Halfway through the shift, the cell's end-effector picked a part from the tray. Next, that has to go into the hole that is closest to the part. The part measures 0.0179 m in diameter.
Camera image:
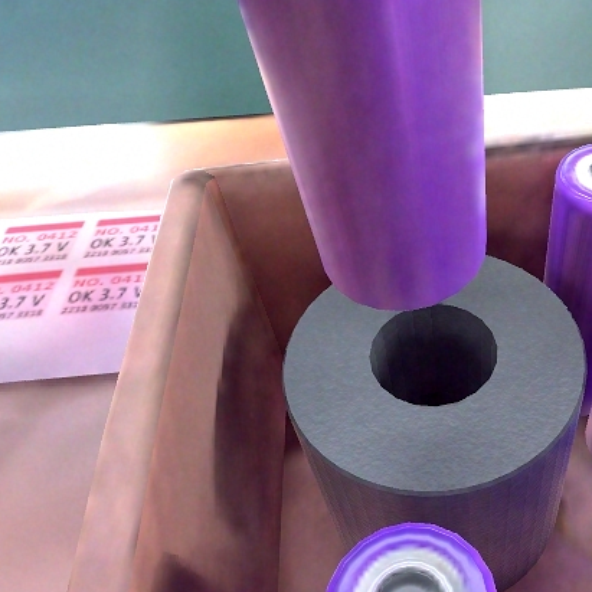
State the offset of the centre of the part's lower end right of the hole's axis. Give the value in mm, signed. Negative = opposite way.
-2.4
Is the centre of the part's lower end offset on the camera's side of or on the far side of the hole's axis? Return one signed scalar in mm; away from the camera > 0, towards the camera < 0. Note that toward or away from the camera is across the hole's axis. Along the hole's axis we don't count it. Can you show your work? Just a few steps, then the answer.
Leading end at [405, 251], hole at [433, 351]
Gap along the axis ≈ 33.2 mm
Pushed straight in, it lands at [423, 412]
Its miss has a component of 59.5 px towards the camera
Scale that way ≈ 5.3 px/mm
Offset = 59.5 / 5.3 = 11.2 mm
So: -11.2
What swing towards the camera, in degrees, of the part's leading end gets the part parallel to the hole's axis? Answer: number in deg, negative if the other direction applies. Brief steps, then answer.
Leading end at [405, 251]
20 mm back along its center line: [379, 95]
If it were straight, that would be at [386, 86]
The difference has a component of 7.6 px towards the camera
At about 6.04 px/mm, that's 7.6 / 6.04 = 1.3 mm
Its back end leans asin(1.3 / 20) = 4° that way, so its leading end points away from the camera
So: 4
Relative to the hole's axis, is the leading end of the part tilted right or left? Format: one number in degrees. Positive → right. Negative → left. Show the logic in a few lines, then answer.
Leading end at [405, 251]
20 mm back along its center line: [379, 95]
If it were straight, that would be at [386, 86]
The difference has a component of 8.2 px left
At about 11.49 px/mm, that's 8.2 / 11.49 = 0.7 mm
Its back end leans asin(0.7 / 20) = 2° that way, so its leading end points right
So: 2
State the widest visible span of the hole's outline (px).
127 px
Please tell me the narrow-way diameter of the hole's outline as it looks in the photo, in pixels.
101 px
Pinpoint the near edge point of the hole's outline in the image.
[439, 406]
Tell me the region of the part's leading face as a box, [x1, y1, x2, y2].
[324, 196, 486, 316]
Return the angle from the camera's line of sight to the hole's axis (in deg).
38°
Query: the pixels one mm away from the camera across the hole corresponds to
4.9
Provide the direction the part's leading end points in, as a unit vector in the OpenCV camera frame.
[0.07, 0.60, 0.79]
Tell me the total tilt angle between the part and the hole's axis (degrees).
4°
